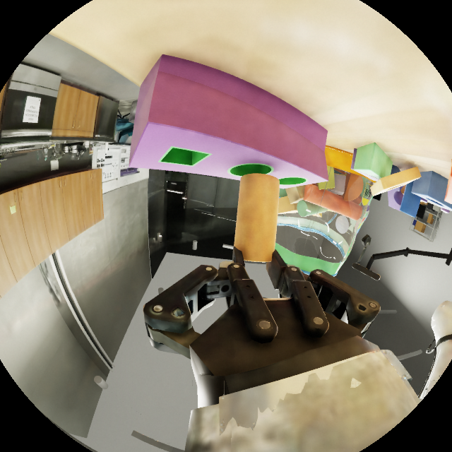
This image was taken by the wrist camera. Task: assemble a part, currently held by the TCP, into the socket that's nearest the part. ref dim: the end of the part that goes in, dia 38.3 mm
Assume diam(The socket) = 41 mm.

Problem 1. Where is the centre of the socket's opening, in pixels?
(250, 170)
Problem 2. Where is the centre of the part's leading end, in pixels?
(260, 179)
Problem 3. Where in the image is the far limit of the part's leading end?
(259, 185)
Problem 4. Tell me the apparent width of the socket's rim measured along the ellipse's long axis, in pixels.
41
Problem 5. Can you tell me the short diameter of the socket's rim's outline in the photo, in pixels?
12
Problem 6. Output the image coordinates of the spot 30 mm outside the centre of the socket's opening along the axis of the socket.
(252, 200)
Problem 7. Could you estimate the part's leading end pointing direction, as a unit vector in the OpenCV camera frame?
[0.09, -1.00, 0.03]
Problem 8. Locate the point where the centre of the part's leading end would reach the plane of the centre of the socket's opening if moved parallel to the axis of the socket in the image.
(259, 169)
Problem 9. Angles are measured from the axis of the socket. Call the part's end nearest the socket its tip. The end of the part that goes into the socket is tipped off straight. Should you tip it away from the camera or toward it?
toward
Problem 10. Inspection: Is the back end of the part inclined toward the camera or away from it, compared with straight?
The back end is inclined 3.3° toward the camera.
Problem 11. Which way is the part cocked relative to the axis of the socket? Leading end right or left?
Right
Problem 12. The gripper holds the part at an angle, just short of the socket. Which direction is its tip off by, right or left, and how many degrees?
Right, 6.7 degrees
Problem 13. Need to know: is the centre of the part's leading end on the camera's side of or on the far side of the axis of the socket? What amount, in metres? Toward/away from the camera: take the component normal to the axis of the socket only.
Hard to tell from this view: somewhere between 0.005 m to the camera's side and 0.010 m to the far side. A closer look or another angle would help.
